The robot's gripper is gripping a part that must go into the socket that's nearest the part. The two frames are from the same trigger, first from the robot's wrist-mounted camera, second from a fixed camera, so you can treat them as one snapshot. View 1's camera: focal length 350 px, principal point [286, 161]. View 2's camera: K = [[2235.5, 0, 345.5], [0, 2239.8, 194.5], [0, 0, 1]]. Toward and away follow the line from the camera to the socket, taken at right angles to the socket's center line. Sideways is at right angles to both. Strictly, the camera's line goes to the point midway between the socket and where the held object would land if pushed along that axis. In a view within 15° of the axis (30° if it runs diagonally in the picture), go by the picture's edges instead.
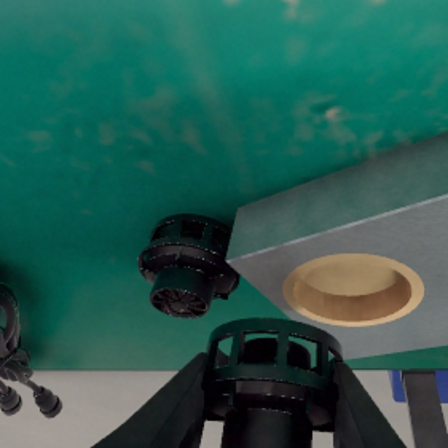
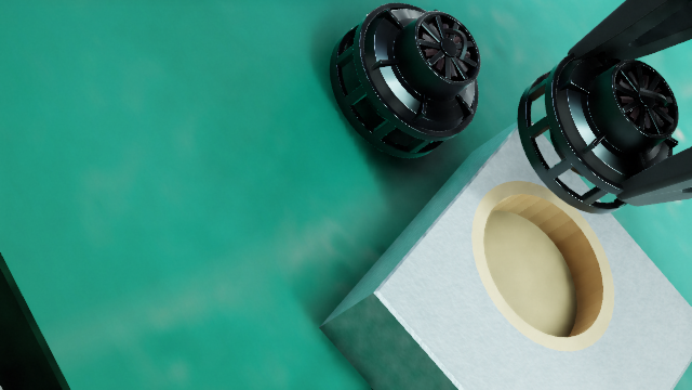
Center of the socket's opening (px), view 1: [351, 294]
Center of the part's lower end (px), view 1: [275, 347]
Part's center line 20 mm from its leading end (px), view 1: [267, 434]
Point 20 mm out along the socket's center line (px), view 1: [356, 358]
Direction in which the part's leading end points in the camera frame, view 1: [0.07, -0.66, 0.75]
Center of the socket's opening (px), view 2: [544, 264]
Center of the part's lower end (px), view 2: [577, 144]
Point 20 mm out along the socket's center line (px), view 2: [596, 233]
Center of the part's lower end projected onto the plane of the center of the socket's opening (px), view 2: [524, 178]
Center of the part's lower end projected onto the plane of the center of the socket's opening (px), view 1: [281, 282]
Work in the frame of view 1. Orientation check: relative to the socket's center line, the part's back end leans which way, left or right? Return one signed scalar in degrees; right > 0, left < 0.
-0.1
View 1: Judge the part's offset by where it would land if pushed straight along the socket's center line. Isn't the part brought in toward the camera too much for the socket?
Yes
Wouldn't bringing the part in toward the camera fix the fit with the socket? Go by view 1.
No
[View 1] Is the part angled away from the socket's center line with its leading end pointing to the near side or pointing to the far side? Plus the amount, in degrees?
Near side, 0.9 deg
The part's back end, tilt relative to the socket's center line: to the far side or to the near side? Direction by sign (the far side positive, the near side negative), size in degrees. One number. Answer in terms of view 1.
0.9
